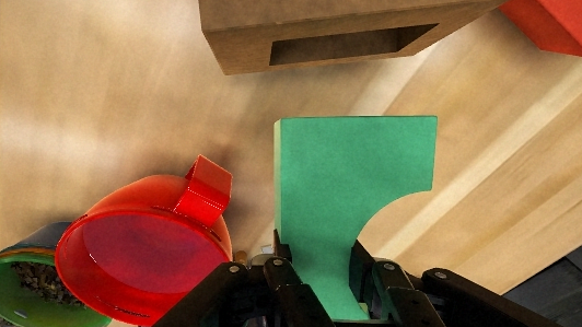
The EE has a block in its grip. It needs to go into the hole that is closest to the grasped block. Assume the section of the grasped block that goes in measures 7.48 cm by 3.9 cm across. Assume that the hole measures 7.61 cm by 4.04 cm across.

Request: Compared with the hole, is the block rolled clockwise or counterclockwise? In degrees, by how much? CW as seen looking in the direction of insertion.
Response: Clockwise, 1.6°
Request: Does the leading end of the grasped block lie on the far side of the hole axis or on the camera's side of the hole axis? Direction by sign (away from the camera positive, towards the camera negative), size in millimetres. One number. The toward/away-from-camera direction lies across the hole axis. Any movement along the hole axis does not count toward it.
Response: -2
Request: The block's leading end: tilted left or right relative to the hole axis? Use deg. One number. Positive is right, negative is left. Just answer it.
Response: 4.5
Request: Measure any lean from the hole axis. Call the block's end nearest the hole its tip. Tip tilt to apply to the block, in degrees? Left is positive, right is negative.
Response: +4.5°
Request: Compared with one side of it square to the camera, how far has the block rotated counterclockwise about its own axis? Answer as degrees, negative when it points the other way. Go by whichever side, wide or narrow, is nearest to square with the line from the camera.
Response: -18.5
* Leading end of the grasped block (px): [346, 118]
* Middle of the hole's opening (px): [342, 47]
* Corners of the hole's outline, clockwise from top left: [272, 41], [440, 22], [397, 52], [269, 65]
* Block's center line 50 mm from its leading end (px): [342, 208]
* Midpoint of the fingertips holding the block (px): [310, 244]
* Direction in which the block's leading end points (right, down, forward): [-0.02, -0.99, -0.15]
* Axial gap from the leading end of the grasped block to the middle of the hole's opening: 37 mm
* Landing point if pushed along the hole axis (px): [342, 46]
